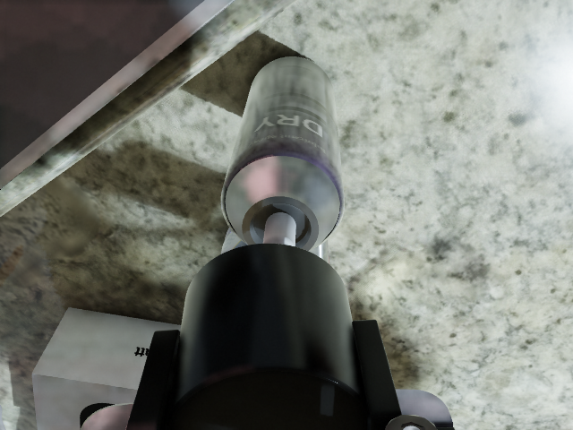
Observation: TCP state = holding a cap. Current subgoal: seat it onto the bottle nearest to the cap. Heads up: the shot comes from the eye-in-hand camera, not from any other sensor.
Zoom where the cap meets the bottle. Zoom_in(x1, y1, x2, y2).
zoom_in(150, 180, 400, 430)
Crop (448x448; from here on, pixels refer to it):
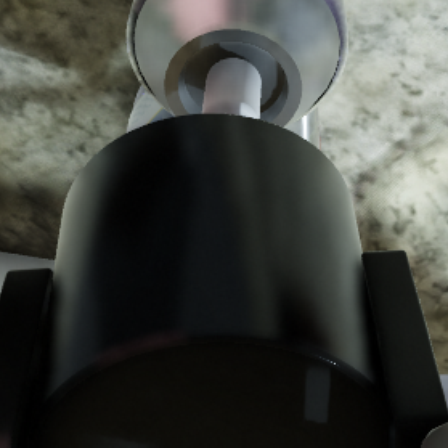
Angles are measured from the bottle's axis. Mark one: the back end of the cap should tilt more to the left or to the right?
left
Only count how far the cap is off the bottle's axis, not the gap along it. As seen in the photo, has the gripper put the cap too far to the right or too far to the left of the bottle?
It has put it too far to the left.
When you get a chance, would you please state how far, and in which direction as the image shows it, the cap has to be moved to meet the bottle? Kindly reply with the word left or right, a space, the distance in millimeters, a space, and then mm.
right 2 mm
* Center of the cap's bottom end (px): (209, 228)
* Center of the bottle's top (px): (229, 126)
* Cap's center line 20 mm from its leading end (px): (210, 315)
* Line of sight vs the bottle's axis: 36°
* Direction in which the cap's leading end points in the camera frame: [-0.04, -0.56, 0.83]
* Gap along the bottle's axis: 31 mm
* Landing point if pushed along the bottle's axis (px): (219, 124)
